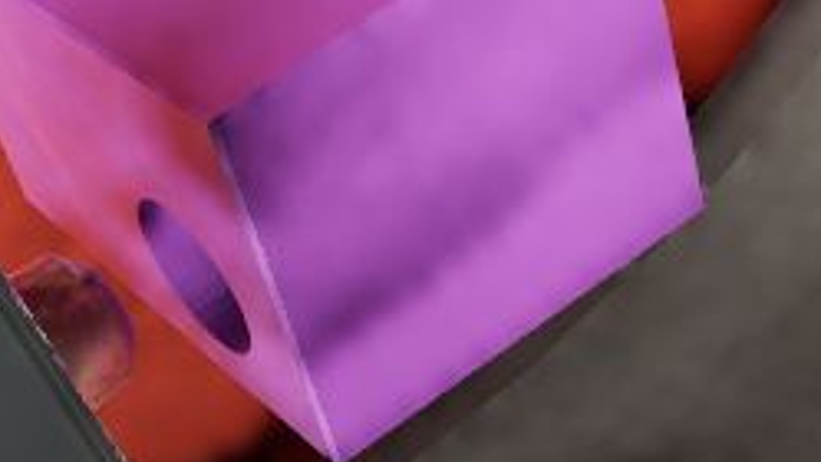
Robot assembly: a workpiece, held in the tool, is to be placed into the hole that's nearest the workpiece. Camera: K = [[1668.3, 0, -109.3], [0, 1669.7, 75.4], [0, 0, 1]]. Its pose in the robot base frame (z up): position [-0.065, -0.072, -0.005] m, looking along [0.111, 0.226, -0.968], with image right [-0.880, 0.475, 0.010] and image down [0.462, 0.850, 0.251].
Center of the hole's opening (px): (192, 276)
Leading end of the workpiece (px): (115, 298)
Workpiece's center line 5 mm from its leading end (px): (70, 328)
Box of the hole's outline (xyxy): [137, 198, 251, 355]
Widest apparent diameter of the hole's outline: 187 px
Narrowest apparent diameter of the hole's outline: 49 px
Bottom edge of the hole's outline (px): (246, 354)
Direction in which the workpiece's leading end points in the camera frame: [0.84, -0.52, 0.16]
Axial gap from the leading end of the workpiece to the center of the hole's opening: 8 mm
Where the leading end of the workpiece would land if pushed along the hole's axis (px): (183, 253)
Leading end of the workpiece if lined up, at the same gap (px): (125, 321)
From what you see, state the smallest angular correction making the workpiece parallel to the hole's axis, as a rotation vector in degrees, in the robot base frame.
[0, -1, -1]
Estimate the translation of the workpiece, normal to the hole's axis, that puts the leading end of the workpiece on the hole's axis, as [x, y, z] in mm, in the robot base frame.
[0.3, 2.9, -1.0]
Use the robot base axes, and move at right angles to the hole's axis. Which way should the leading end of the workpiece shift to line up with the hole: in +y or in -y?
+y
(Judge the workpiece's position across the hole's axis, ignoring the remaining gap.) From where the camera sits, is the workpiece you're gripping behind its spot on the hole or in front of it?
In front
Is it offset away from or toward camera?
Toward
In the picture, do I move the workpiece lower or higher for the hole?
Move it lower in the picture.
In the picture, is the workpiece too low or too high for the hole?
It's too high in the picture.
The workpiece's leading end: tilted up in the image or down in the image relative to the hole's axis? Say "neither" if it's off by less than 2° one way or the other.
neither
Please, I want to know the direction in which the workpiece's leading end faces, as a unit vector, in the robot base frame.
[-0.96, -0.01, -0.27]
